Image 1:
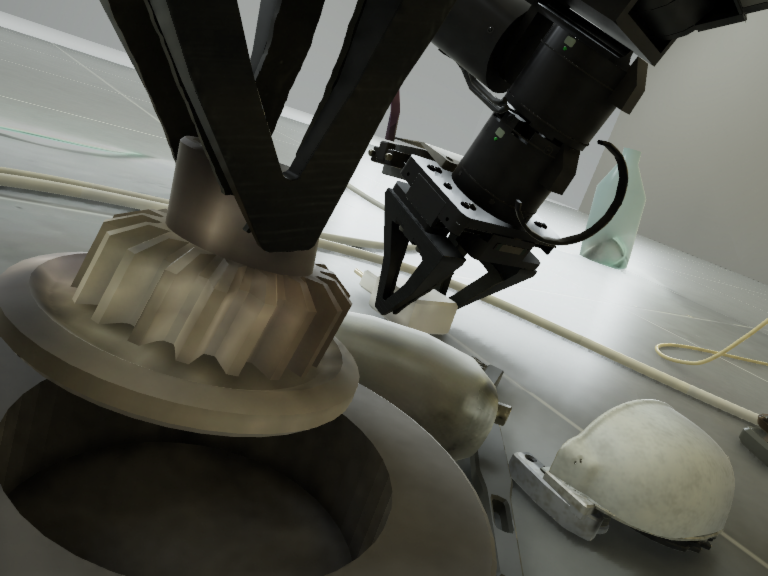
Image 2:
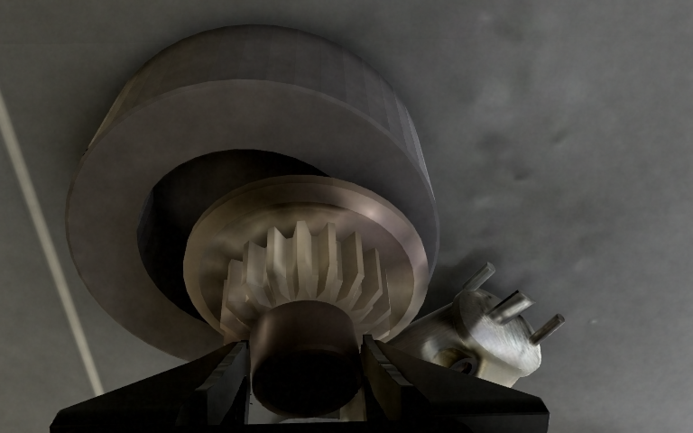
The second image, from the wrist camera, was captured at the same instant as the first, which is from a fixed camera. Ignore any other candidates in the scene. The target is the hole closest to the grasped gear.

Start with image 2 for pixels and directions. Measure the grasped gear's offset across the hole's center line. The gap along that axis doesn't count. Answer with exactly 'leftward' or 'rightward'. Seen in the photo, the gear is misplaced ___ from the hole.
rightward

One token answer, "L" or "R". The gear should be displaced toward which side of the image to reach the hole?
L

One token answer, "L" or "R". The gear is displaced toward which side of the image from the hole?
R

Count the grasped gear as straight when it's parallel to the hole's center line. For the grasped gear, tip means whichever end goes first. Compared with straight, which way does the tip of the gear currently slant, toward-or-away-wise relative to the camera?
Toward the camera

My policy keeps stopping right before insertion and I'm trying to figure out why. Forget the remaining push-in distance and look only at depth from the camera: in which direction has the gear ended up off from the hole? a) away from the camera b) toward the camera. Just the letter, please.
b

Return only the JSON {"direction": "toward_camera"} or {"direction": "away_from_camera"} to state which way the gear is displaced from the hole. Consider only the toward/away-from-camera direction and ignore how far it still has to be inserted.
{"direction": "toward_camera"}

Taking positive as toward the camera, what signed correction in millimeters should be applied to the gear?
-5.8 mm
